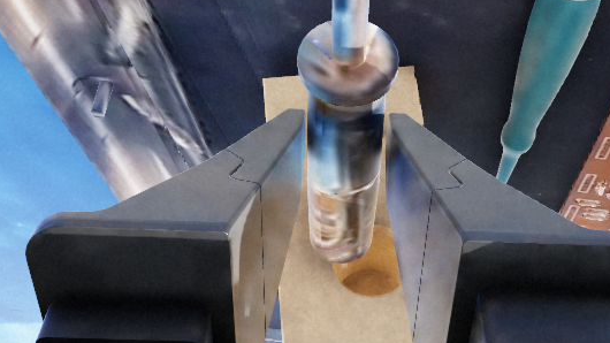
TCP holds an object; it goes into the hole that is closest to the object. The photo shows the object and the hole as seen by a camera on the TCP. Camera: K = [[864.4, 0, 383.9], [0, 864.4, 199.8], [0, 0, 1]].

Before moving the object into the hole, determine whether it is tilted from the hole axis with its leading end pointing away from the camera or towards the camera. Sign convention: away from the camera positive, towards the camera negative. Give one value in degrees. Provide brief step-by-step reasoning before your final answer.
Leading end at (341, 237)
50 mm back along its center line: (344, 141)
If it were straight, that would be at (338, 142)
The difference has a component of 1.5 px away from the camera
At about 3.79 px/mm, that's 1.5 / 3.79 = 0.4 mm
Its rear end leans asin(0.4 / 50) = 0° that way
Final answer: 0

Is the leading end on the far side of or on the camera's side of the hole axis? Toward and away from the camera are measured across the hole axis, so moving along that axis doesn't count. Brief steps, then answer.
Leading end at (341, 237), hole at (371, 259)
Gap along the axis ≈ 1.6 mm
Pushed straight in, it lands at (341, 239)
Its miss has a component of 19.6 px away from the camera
Scale that way ≈ 3.3 px/mm
Offset = 19.6 / 3.3 = 5.9 mm
Final answer: far side

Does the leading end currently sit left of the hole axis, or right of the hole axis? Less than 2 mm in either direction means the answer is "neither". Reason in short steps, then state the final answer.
Leading end at (341, 237), hole at (371, 259)
Gap along the axis ≈ 1.6 mm
Pushed straight in, it lands at (341, 239)
Its miss has a component of 30.4 px left
Scale that way ≈ 3.62 px/mm
Offset = 30.4 / 3.62 = 8.4 mm
Final answer: left
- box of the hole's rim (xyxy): [331, 224, 410, 296]
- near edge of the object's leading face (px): (340, 265)
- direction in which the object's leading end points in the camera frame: [-0.06, 0.47, 0.88]
